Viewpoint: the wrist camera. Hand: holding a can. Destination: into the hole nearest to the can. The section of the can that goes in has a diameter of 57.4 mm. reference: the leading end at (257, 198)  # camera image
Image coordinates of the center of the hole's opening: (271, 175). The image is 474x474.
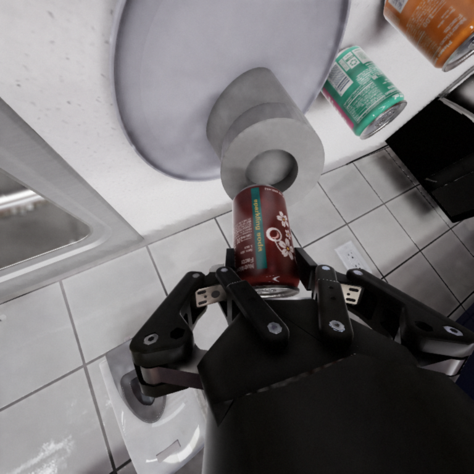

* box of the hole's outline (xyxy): [244, 149, 298, 196]
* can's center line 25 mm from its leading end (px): (259, 216)
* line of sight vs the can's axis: 51 degrees
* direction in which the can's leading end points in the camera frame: [-0.02, -0.89, 0.46]
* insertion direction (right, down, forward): [-0.02, -0.79, 0.62]
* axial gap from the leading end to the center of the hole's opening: 21 mm
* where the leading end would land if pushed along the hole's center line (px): (256, 186)
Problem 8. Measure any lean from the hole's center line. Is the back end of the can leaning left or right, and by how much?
Left, 3°
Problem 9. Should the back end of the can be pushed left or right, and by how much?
Right, 3°
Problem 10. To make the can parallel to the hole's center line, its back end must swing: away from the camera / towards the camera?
towards
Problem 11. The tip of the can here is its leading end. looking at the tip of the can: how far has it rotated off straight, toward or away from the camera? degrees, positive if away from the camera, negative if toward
-10°
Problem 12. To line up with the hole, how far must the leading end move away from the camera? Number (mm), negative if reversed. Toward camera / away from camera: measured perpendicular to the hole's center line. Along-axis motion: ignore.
-10
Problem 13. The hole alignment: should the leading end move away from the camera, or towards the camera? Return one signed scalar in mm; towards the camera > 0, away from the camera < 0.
10
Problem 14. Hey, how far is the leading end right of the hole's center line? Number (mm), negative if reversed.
-19
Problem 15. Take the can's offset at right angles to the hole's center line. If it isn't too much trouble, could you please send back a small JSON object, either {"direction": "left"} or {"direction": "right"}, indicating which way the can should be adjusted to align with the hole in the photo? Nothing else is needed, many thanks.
{"direction": "right"}
